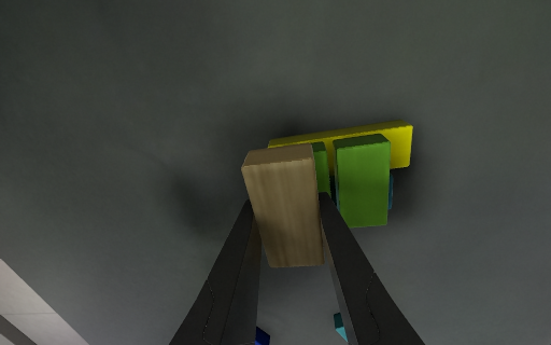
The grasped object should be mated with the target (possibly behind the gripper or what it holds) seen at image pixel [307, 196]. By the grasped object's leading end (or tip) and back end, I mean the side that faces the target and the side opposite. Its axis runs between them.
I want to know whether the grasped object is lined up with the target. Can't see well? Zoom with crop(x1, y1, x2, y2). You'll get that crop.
crop(130, 10, 400, 280)
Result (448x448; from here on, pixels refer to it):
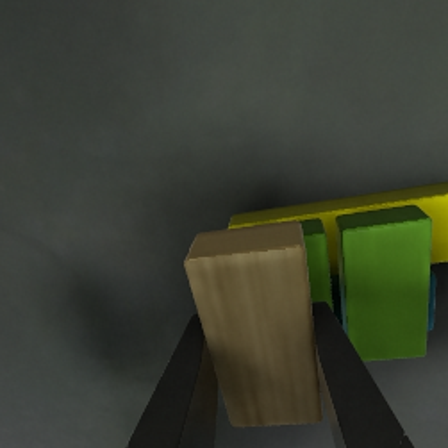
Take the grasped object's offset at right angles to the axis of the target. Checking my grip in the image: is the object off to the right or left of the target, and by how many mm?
Left, 9.5 mm
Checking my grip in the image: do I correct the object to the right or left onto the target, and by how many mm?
Right, 9.5 mm
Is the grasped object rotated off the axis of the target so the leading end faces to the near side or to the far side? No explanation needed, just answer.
near side
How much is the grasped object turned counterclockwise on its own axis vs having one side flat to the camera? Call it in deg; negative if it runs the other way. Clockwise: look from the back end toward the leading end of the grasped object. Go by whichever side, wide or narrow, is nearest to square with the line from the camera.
10
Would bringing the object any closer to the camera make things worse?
Yes
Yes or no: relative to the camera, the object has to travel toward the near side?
No
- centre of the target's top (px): (293, 308)
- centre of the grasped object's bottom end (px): (263, 314)
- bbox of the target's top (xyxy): [240, 231, 338, 370]
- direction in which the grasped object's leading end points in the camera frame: [0.08, -0.50, 0.86]
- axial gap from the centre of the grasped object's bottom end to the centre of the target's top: 25.1 mm
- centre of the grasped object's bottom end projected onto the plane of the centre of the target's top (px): (265, 273)
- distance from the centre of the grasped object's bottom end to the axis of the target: 17.3 mm
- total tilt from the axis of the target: 3 deg
